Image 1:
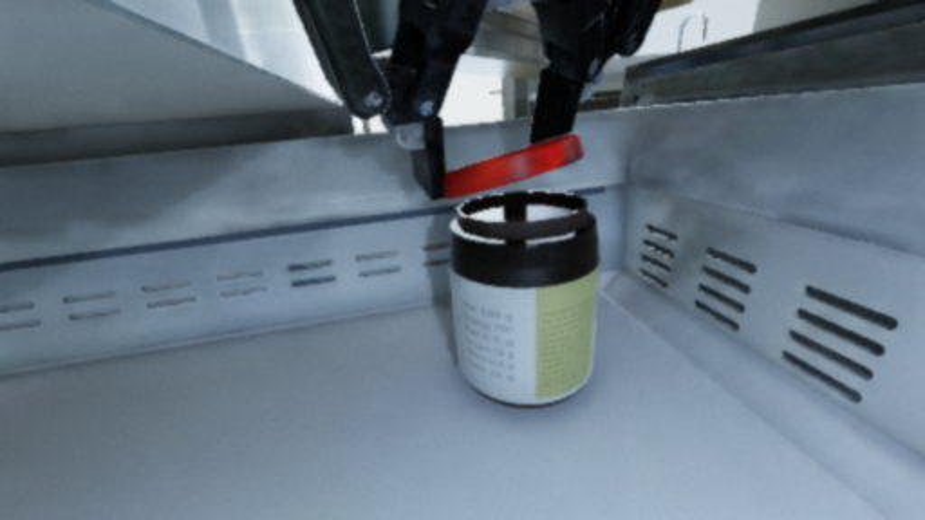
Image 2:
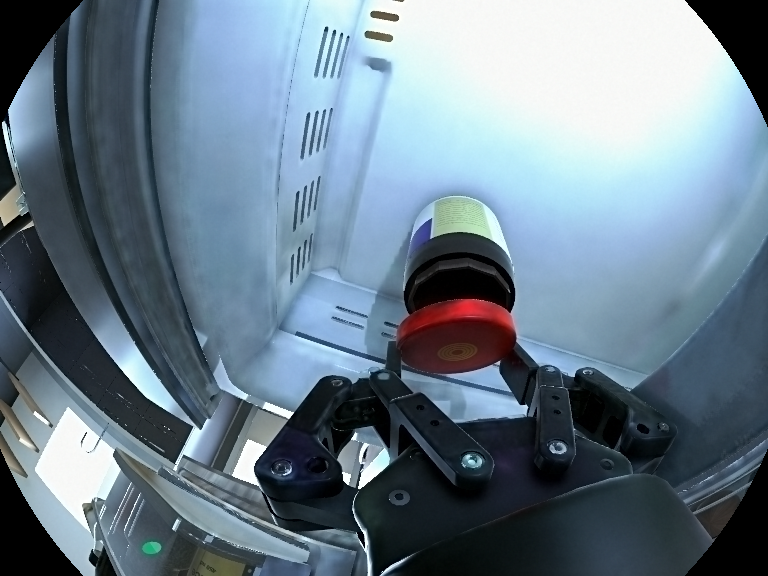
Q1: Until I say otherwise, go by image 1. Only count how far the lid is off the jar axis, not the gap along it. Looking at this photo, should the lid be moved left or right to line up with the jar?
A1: It should be moved right.
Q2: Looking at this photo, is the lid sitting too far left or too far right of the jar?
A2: It's sitting too far left.
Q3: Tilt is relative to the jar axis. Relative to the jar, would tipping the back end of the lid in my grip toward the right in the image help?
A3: Yes
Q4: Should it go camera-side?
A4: Yes.
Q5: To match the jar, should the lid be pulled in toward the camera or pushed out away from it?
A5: Pulled in
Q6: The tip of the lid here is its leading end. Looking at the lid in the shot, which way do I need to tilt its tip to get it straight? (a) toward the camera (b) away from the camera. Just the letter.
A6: b
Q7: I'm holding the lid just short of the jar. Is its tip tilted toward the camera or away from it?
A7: Toward the camera.
